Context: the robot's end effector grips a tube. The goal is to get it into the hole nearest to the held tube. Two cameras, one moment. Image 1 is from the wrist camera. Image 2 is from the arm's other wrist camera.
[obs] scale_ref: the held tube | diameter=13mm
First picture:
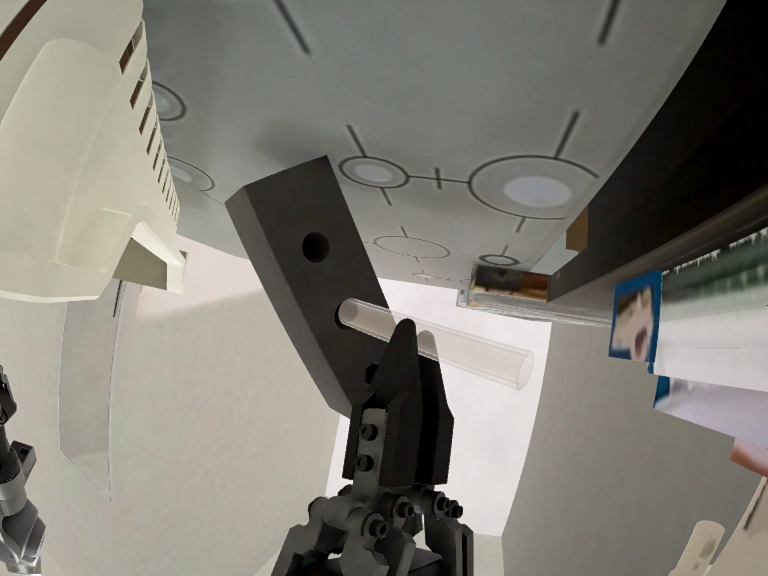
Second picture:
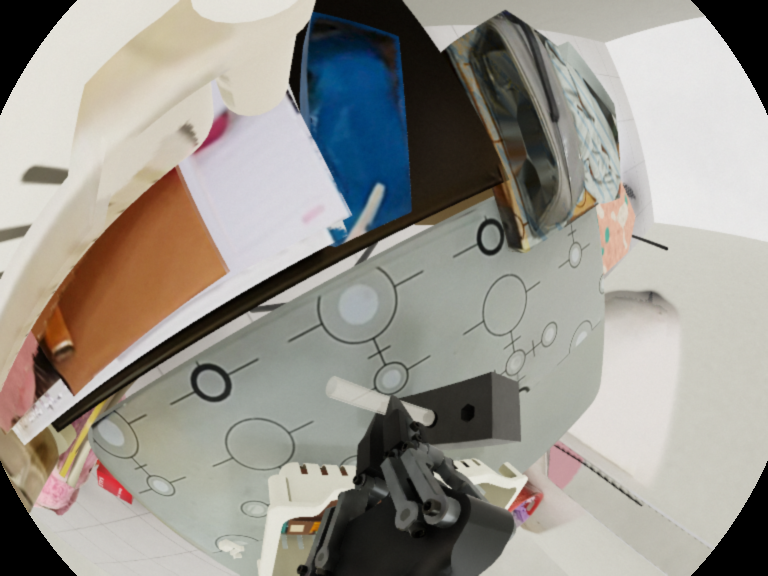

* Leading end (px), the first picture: (349, 311)
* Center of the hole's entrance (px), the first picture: (347, 315)
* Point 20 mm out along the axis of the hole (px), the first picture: (372, 320)
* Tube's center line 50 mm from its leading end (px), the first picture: (432, 340)
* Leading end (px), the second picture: (427, 418)
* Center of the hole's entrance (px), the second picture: (431, 419)
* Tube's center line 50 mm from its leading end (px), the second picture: (379, 403)
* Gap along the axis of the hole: 2 mm
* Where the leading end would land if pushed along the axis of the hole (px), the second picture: (429, 418)
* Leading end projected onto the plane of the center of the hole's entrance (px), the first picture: (347, 311)
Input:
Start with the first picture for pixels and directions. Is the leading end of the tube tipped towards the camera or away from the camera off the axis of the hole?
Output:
Towards
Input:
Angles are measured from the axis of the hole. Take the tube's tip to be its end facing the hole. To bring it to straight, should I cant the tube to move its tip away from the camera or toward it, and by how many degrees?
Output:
Tip away from the camera, 5°
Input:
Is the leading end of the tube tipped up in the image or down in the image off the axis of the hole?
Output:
Up
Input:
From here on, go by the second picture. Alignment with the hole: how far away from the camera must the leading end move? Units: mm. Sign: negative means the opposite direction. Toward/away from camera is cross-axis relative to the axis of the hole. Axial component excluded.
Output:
-2
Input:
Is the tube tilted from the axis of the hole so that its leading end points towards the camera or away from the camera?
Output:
Away
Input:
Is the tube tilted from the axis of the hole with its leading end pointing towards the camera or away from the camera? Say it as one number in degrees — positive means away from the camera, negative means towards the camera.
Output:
9
